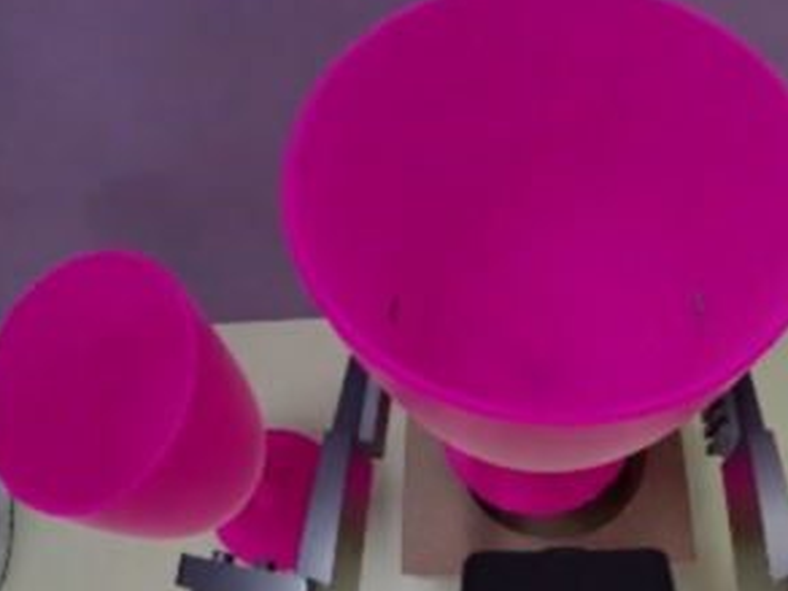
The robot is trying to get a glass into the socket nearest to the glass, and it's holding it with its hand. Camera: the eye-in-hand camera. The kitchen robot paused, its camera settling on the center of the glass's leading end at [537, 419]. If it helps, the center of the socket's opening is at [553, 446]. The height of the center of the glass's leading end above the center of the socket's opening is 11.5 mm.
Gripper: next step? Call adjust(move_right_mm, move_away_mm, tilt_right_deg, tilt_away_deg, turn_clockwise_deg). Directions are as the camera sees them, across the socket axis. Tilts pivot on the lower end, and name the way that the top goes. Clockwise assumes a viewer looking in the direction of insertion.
adjust(8.0, -6.6, 0, 4, 0)
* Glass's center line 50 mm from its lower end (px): [540, 383]
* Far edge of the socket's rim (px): [567, 361]
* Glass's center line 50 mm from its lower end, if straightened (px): [543, 373]
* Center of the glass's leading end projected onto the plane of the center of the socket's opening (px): [536, 428]
